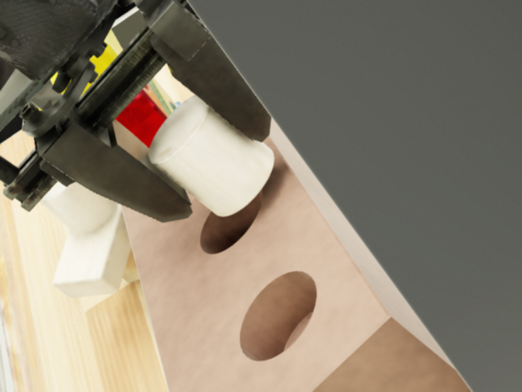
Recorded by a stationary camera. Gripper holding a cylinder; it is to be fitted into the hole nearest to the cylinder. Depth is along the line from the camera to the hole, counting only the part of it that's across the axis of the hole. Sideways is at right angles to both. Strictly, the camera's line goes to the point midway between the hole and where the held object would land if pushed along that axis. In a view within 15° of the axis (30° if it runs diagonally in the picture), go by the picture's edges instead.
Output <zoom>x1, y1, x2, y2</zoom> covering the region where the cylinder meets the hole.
<zoom>140, 100, 340, 300</zoom>
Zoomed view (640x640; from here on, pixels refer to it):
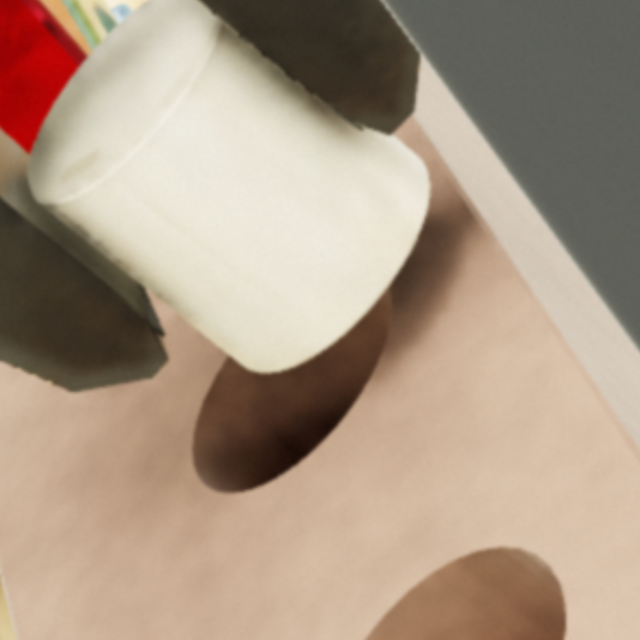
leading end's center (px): (332, 263)
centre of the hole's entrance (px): (290, 376)
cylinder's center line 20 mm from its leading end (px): (195, 148)
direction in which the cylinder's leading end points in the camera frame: [0.69, 0.57, 0.45]
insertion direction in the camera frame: [0.67, 0.56, 0.48]
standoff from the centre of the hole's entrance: 7.1 mm
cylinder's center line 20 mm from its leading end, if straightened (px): (197, 150)
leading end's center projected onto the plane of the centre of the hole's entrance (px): (378, 301)
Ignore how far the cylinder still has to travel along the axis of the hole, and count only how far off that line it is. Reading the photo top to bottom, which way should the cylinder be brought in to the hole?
Toward the bottom
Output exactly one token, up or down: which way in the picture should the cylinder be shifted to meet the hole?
down
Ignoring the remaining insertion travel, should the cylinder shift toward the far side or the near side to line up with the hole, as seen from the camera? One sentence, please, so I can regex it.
It should shift toward the far side.
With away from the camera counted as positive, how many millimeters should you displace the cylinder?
4.7 mm
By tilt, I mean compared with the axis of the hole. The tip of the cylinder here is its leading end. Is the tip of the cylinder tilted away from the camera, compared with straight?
No
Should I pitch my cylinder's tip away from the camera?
Yes.
